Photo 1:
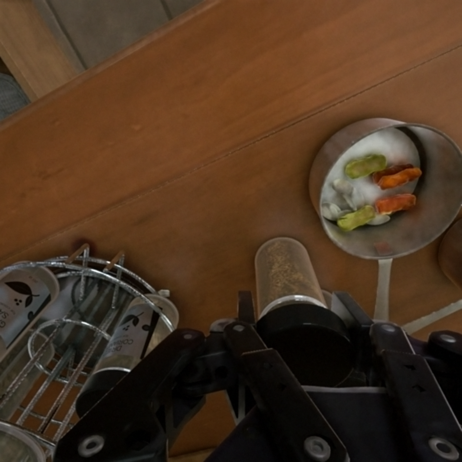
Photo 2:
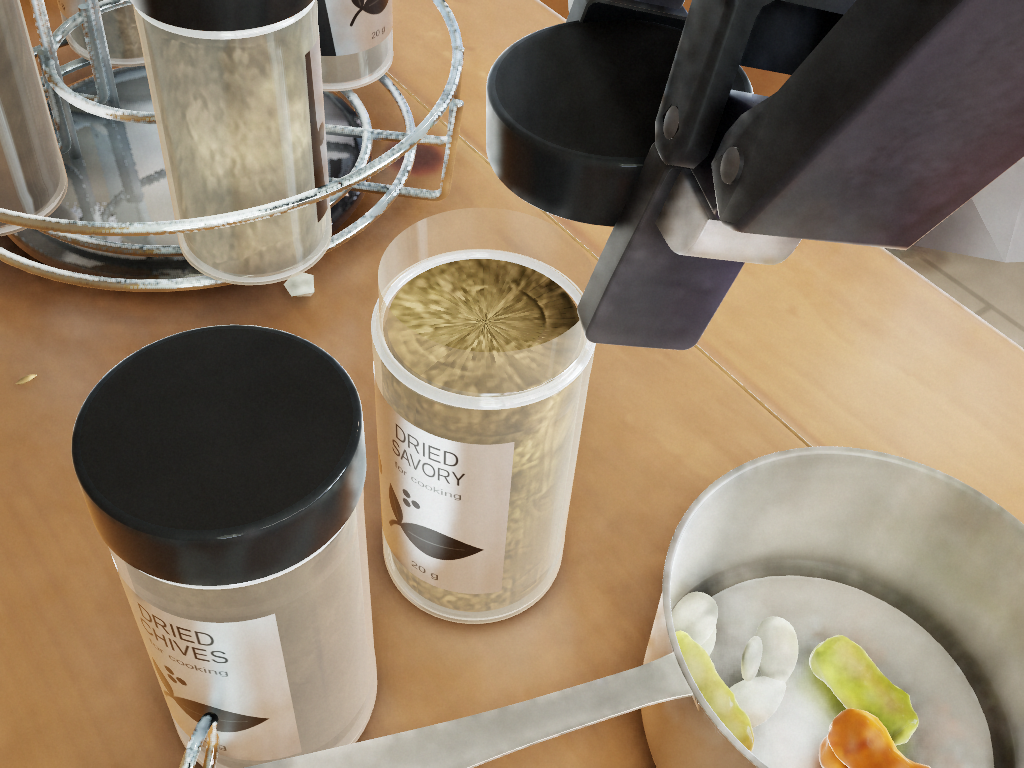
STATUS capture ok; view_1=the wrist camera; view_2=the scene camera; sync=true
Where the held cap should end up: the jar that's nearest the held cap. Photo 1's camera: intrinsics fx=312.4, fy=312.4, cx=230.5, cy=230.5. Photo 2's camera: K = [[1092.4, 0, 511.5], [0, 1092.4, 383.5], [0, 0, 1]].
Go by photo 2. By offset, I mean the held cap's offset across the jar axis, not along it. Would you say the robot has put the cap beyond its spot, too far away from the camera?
Yes

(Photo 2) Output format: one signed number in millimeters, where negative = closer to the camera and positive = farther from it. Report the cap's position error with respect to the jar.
11.2

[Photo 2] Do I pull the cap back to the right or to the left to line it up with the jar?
left

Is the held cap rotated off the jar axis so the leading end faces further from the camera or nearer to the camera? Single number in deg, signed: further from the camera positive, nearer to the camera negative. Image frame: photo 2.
0
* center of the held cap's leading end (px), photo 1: (298, 340)
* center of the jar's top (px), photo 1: (295, 327)
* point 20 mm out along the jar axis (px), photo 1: (300, 353)
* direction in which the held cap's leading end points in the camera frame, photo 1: [0.04, -0.47, 0.88]
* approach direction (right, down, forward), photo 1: [0.04, -0.43, 0.90]
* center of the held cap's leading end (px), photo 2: (613, 146)
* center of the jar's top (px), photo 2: (484, 317)
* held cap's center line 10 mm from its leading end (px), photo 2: (618, 97)
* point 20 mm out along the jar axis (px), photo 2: (489, 235)
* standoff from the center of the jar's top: 33.3 mm
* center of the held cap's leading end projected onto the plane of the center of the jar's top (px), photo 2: (593, 288)
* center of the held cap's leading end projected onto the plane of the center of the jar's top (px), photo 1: (289, 295)

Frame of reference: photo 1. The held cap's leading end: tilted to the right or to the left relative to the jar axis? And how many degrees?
right, 1°

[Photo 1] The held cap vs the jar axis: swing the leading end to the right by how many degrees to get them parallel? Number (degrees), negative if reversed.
-1
